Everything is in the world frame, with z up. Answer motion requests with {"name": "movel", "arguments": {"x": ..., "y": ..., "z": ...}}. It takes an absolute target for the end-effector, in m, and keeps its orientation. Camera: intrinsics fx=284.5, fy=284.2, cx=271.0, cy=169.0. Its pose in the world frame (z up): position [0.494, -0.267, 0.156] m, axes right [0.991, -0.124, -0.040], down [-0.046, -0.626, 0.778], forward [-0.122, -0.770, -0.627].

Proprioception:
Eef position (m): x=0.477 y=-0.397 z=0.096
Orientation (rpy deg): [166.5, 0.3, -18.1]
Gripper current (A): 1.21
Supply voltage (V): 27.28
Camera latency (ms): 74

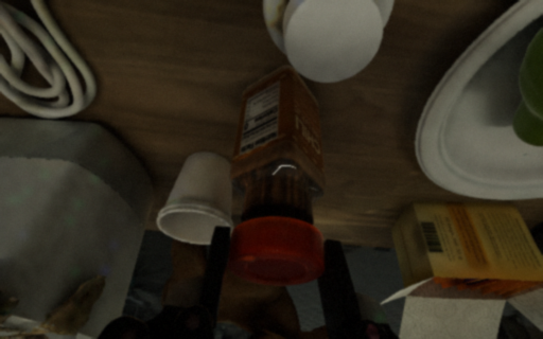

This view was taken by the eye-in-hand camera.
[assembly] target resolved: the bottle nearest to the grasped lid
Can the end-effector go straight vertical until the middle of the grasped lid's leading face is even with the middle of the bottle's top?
{"name": "movel", "arguments": {"x": 0.477, "y": -0.397, "z": 0.086}}
